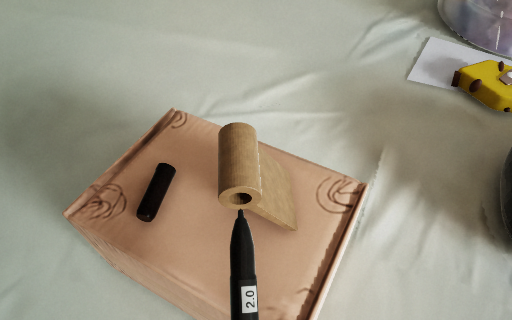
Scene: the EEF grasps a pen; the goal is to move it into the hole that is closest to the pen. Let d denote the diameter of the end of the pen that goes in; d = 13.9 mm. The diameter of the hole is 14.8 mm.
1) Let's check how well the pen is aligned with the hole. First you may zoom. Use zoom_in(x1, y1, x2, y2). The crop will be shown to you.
zoom_in(170, 140, 350, 320)
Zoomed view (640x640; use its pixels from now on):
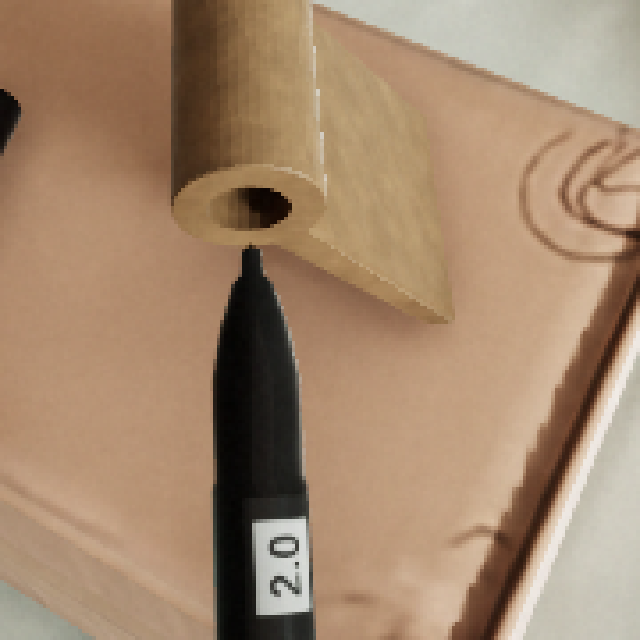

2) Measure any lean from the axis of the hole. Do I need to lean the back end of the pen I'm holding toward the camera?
Yes.

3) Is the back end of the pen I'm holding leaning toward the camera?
No.

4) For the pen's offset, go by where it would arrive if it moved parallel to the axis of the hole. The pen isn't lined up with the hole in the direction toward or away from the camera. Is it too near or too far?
Too near

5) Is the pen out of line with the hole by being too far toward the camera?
Yes

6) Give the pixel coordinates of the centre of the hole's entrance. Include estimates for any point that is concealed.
(249, 209)

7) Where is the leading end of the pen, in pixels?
(250, 242)

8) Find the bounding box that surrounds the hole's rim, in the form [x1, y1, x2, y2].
[206, 186, 291, 230]

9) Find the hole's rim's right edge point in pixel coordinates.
(291, 207)

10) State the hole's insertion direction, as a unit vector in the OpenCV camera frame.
[-0.06, -0.80, 0.60]

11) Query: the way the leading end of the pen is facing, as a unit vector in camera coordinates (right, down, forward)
[-0.05, -0.94, 0.34]

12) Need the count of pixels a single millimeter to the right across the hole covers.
5.7

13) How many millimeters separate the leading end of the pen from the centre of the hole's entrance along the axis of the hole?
11.0 mm

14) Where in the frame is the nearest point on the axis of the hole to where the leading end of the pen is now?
(251, 265)

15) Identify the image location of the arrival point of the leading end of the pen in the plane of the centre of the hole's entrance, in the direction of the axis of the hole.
(248, 185)

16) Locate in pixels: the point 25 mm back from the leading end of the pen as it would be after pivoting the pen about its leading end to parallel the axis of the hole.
(256, 387)
